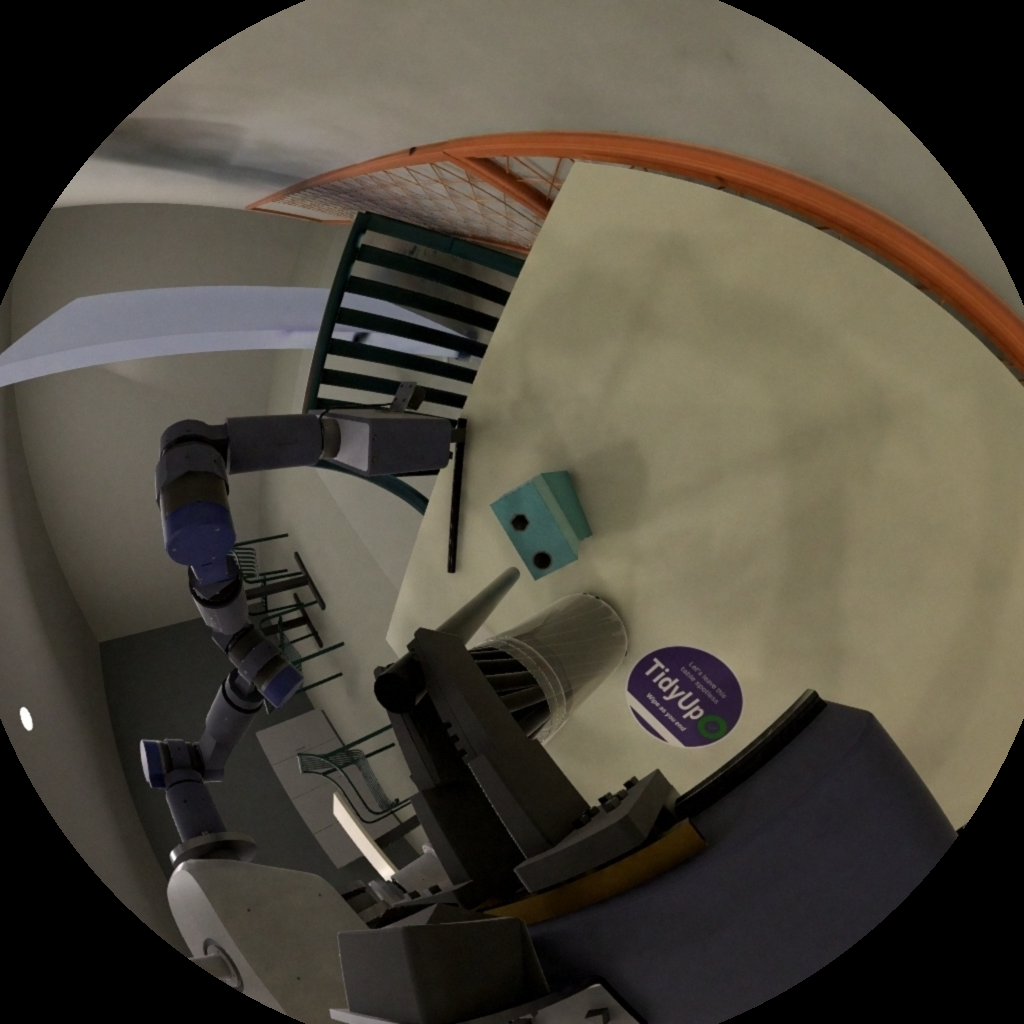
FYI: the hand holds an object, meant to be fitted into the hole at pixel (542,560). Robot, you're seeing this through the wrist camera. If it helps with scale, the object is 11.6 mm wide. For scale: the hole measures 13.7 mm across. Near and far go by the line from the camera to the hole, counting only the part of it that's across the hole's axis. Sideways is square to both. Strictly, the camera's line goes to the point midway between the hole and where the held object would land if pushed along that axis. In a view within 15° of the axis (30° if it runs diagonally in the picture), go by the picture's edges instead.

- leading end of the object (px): [512, 574]
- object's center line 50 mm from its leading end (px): [500, 586]
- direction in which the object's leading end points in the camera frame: [0.15, 0.01, 0.99]
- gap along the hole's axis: 19.4 mm
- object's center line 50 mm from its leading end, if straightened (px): [497, 603]
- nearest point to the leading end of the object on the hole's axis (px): [539, 569]

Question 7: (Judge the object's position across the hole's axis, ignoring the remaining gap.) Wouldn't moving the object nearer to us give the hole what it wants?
Yes

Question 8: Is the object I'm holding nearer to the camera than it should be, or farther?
It's farther than it should be.

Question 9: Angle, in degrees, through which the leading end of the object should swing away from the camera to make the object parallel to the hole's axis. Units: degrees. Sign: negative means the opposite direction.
-13

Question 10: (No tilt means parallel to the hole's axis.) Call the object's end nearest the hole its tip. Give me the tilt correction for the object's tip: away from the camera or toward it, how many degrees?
Toward the camera, 13°

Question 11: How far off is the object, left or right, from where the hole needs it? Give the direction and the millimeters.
16.4 mm left
